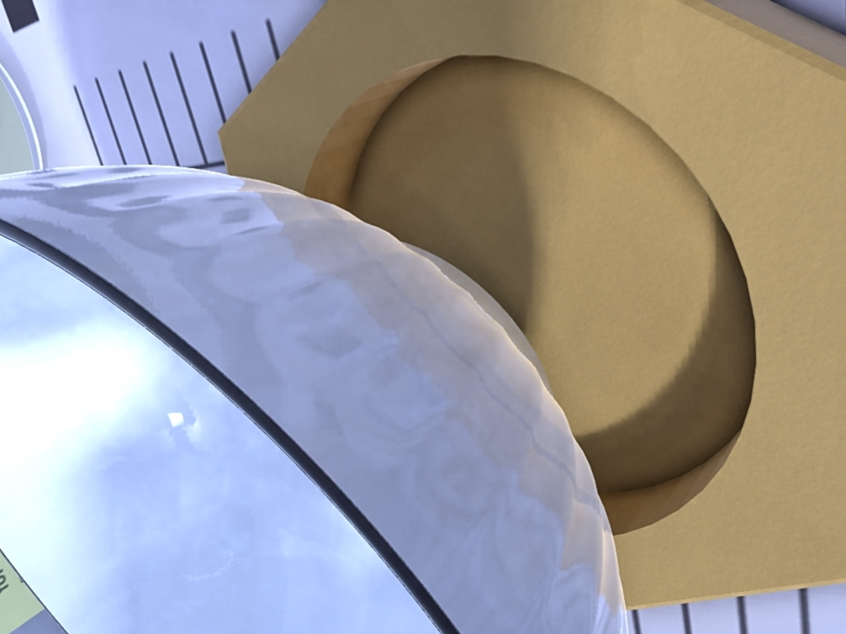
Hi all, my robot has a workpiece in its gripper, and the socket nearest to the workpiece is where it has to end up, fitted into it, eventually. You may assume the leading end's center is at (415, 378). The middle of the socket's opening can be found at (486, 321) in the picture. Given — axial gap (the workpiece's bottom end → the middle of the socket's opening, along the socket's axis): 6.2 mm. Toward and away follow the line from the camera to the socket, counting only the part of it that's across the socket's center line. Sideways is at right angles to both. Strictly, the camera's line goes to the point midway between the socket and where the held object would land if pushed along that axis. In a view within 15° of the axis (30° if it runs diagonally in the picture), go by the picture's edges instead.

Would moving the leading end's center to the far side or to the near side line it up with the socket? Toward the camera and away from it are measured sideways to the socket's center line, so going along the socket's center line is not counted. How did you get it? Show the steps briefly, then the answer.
Leading end at (415, 378), socket at (486, 321)
Gap along the axis ≈ 6.2 mm
Pushed straight in, it lands at (435, 363)
Its miss has a component of 66.0 px to the far side
Scale that way ≈ 4.33 px/mm
Offset = 66.0 / 4.33 = 15.2 mm
Final answer: Near side
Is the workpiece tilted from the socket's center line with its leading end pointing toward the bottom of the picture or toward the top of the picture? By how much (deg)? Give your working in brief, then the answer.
Leading end at (415, 378)
50 mm back along its center line: (195, 592)
If it were straight, that would be at (185, 554)
The difference has a component of 38.0 px toward the bottom of the picture
At about 7.85 px/mm, that's 38.0 / 7.85 = 4.8 mm
Its tail end leans asin(4.8 / 50) = 6° that way, so its leading end points toward the top of the picture
Final answer: Up, 6°
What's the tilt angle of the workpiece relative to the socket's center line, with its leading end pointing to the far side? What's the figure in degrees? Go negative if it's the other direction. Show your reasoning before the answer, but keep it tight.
Leading end at (415, 378)
50 mm back along its center line: (195, 592)
If it were straight, that would be at (185, 554)
The difference has a component of 18.5 px to the far side
At about 3.32 px/mm, that's 18.5 / 3.32 = 5.6 mm
Its tail end leans asin(5.6 / 50) = 6° that way, so its leading end points to the near side
Final answer: -6
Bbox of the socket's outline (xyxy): [298, 55, 753, 537]
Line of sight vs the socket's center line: 40°
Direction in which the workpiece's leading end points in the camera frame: [0.57, -0.51, 0.64]
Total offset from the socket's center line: 15.2 mm
